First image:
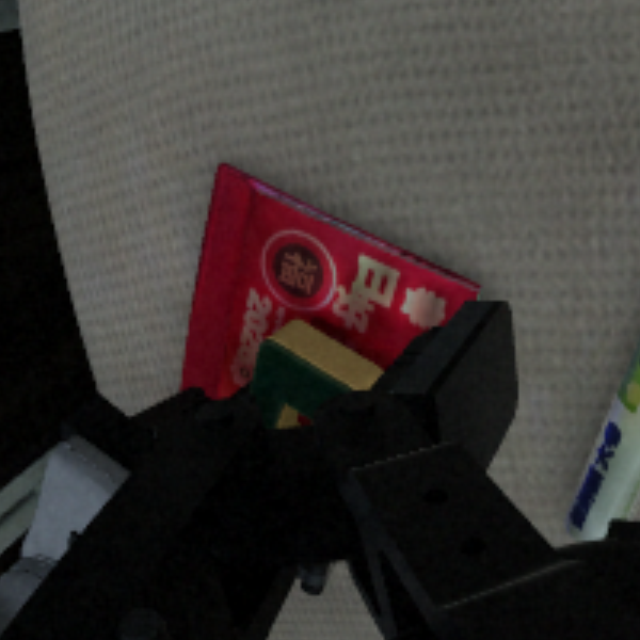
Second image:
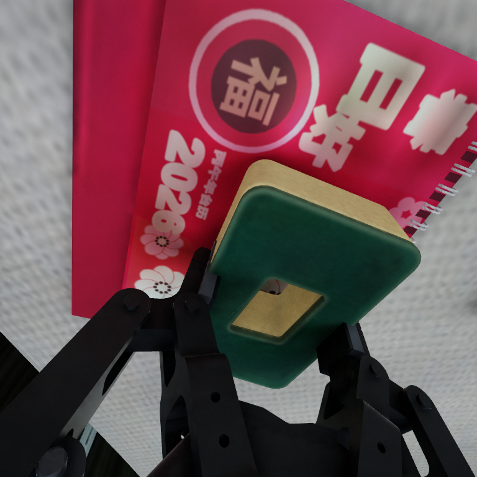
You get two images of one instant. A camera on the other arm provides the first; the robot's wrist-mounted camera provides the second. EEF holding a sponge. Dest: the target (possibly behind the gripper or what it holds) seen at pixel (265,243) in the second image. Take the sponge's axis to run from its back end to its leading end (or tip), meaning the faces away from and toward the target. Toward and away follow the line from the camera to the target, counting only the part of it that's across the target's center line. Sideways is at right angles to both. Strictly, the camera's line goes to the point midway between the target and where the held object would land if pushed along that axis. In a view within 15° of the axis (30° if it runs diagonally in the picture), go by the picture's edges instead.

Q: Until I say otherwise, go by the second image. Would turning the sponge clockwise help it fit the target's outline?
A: No.
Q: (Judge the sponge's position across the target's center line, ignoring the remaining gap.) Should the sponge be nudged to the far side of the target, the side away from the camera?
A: No
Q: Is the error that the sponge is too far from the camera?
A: Yes
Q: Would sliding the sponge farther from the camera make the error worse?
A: Yes
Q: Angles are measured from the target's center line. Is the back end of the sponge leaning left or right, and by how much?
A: Left, 6°
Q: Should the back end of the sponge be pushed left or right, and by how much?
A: Right, 6°
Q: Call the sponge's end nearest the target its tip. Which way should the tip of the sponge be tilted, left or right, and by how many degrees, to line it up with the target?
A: Left, 6 degrees
